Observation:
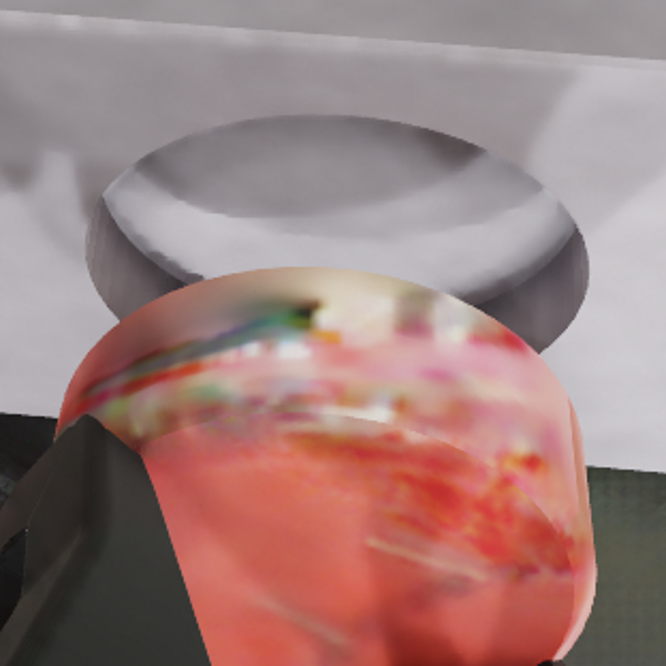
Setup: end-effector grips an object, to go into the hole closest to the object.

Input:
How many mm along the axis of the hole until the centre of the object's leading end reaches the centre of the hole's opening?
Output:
21 mm
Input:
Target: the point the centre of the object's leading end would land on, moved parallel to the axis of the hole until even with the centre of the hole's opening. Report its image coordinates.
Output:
(328, 271)
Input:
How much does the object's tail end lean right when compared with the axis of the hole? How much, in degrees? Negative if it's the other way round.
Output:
0
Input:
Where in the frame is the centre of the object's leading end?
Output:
(317, 446)
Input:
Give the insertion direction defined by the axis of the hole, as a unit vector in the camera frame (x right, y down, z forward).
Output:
[0.10, -0.76, 0.64]
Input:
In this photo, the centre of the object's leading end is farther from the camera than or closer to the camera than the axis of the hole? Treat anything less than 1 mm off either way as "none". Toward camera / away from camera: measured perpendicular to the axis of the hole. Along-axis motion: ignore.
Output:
none
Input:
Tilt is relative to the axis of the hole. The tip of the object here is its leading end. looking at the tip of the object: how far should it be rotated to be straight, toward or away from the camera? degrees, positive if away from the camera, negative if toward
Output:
-13°
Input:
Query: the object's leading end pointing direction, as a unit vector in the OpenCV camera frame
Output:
[0.10, -0.59, 0.80]
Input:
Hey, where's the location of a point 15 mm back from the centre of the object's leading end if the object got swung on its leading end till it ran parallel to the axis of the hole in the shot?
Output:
(309, 586)
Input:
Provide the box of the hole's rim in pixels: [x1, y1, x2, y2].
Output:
[85, 114, 588, 401]
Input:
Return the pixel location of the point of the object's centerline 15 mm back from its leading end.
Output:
(311, 566)
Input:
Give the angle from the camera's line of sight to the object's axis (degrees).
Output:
48°
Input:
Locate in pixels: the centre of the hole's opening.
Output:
(333, 273)
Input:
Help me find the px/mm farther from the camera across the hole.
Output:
5.2
